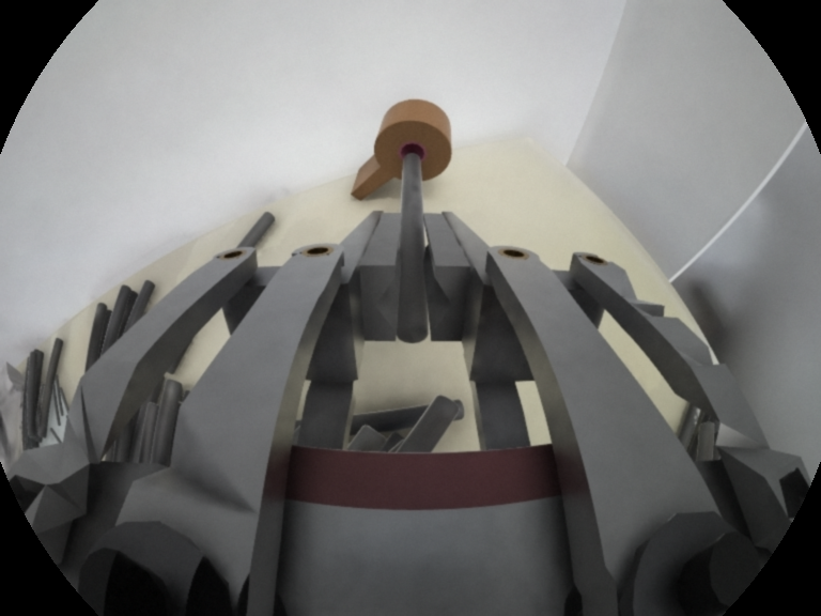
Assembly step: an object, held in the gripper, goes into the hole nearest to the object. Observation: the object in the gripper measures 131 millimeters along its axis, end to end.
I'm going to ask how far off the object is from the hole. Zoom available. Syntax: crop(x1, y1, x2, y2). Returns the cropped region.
crop(360, 110, 470, 220)
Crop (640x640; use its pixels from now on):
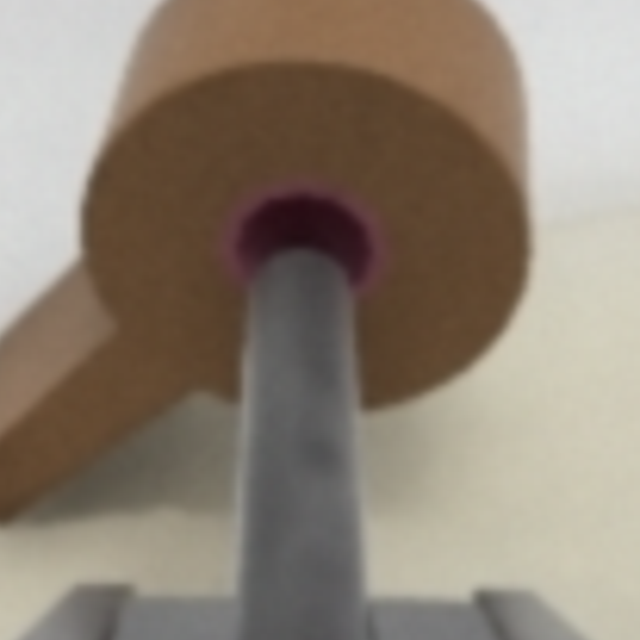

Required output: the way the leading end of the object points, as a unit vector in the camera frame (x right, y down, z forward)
[0.00, -0.79, 0.61]

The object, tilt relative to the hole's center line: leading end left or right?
Left

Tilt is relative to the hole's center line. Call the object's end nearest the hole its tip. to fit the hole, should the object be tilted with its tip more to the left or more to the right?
right

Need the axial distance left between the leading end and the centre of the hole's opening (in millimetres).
7.4 mm

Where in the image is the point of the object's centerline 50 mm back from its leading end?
[300, 519]

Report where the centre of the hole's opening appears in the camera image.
[304, 250]

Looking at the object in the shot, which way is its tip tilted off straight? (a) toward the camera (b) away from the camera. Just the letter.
b

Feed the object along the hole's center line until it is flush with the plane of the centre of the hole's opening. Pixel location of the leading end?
[305, 251]
